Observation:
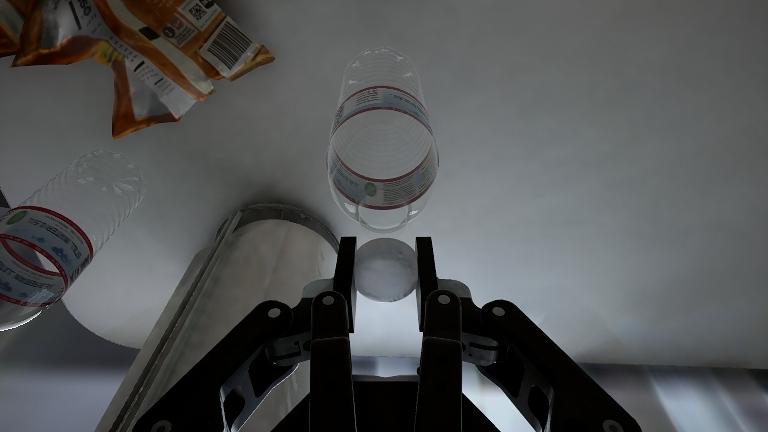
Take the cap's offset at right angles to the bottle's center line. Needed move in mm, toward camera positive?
7 mm
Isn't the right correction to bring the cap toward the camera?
Yes
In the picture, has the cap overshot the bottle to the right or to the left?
It has overshot to the right.
